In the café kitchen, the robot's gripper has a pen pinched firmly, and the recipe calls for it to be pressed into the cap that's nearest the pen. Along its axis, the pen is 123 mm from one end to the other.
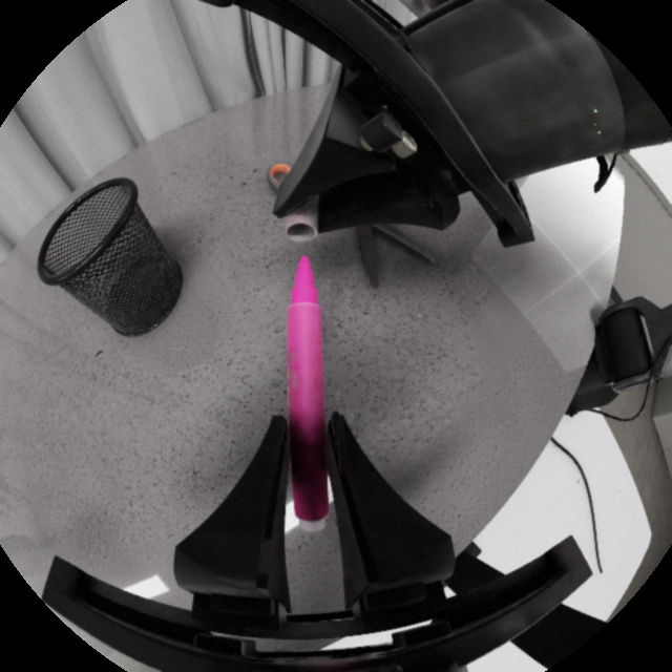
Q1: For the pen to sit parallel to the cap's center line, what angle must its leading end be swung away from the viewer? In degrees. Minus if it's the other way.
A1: 8
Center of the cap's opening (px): [300, 232]
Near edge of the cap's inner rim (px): [301, 223]
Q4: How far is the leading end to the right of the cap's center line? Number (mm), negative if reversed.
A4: 2.2
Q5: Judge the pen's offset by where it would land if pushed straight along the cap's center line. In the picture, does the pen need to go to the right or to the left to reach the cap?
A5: It needs to go to the left.
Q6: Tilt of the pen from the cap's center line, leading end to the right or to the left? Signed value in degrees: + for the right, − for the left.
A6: -1
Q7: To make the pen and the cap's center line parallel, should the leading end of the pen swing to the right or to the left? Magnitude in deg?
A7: 1° right
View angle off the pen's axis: 63°
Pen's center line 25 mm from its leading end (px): [304, 307]
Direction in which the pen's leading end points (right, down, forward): [-0.03, -0.98, 0.18]
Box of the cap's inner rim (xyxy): [287, 223, 314, 241]
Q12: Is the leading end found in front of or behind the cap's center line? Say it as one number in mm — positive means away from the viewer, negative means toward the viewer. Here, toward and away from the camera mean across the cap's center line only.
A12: 8.0
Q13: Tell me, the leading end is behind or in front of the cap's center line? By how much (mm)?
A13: 8.0 mm behind
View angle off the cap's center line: 50°
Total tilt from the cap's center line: 8°
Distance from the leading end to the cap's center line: 8.3 mm
